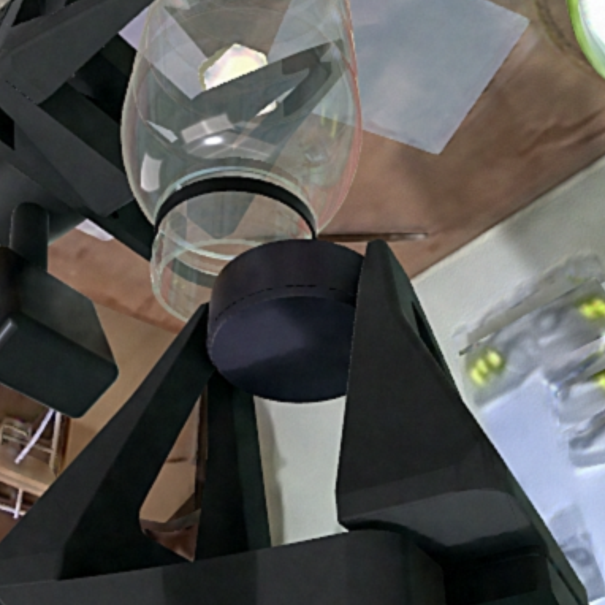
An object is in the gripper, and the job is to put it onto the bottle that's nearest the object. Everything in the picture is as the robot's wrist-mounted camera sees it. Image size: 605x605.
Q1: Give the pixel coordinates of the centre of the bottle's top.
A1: x=232, y=290

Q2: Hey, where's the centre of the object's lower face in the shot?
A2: x=300, y=303

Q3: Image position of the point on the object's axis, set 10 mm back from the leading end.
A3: x=300, y=339

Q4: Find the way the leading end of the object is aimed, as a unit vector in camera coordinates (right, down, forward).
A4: [-0.02, -0.73, 0.68]

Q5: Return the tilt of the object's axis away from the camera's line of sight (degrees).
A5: 49°

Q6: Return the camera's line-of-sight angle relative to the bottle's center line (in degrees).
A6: 55°

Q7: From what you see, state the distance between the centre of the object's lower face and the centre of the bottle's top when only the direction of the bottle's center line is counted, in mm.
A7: 6 mm

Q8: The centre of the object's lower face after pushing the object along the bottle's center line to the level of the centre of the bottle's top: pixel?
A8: x=299, y=279

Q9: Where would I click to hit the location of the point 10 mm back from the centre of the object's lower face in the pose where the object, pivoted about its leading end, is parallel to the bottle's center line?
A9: x=300, y=342

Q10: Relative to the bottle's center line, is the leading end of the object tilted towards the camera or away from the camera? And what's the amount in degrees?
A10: away, 7°

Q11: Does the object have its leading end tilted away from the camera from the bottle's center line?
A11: yes

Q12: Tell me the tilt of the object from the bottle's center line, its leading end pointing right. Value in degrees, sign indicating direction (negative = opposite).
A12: 0

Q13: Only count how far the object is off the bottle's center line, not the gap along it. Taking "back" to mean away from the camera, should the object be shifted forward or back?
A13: back

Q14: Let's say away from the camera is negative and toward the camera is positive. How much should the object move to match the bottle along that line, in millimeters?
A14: -5 mm

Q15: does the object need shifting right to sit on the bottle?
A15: no

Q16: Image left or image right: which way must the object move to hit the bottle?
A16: Image left
